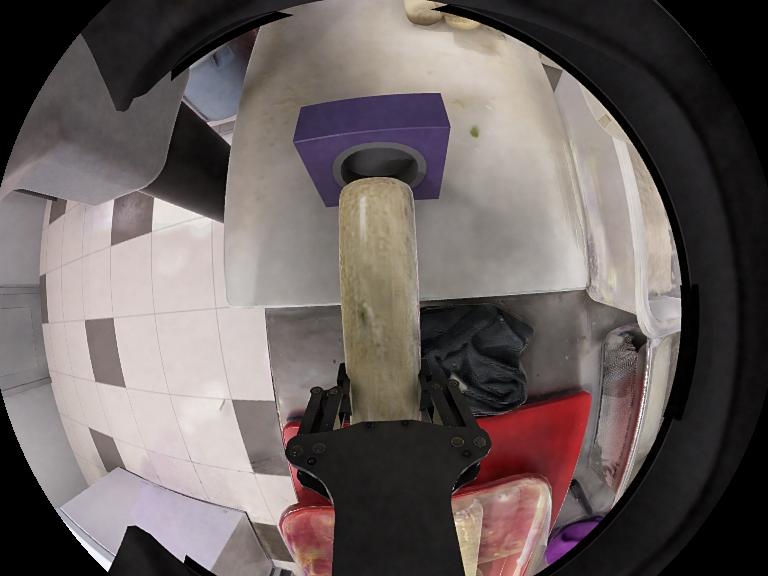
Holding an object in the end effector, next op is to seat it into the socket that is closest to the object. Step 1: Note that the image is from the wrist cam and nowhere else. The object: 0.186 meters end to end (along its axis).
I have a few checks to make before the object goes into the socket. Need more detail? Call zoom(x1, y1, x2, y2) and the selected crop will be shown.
zoom(210, 50, 660, 500)
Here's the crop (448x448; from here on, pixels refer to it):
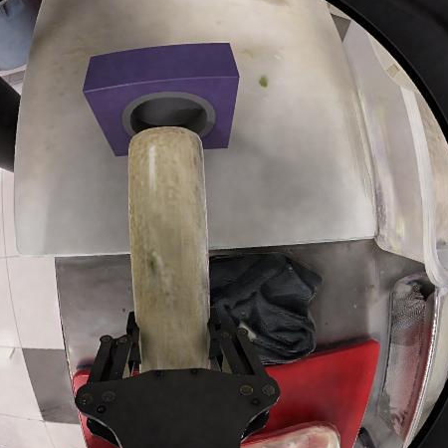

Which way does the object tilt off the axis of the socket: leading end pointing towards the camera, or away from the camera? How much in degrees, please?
15° towards

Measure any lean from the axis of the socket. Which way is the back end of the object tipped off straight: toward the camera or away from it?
The back end is tipped away from the camera.

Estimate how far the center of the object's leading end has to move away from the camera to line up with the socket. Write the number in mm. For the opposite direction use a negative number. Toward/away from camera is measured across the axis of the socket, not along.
-0.6

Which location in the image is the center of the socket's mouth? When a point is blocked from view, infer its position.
(168, 121)

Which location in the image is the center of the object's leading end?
(165, 134)

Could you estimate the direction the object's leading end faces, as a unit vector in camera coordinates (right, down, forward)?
[-0.04, -1.00, 0.00]

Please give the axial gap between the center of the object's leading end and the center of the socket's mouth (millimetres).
10.4

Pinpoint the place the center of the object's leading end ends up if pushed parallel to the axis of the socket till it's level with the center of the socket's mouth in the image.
(164, 122)

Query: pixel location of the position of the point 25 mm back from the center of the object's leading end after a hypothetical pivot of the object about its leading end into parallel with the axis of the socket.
(166, 168)
